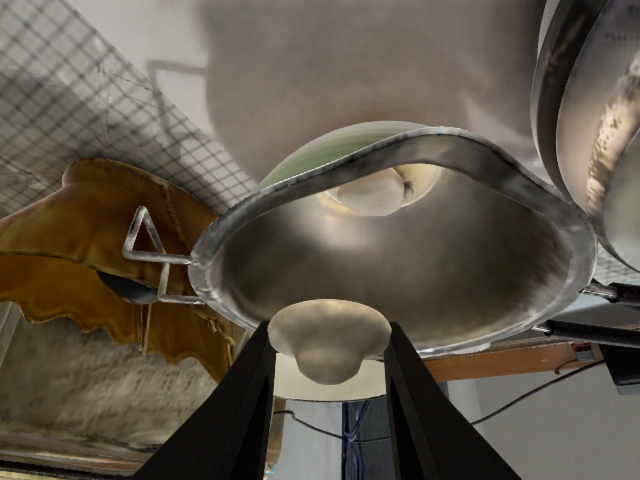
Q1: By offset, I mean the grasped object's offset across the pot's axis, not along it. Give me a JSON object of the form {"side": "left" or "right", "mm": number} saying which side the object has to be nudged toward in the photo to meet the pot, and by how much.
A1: {"side": "right", "mm": 17.3}
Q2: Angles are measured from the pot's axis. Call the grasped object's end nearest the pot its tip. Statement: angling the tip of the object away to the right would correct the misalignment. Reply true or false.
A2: true
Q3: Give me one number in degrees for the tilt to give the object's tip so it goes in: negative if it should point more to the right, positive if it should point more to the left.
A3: -2°
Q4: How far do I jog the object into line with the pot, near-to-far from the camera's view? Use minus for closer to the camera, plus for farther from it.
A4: +13.1 mm
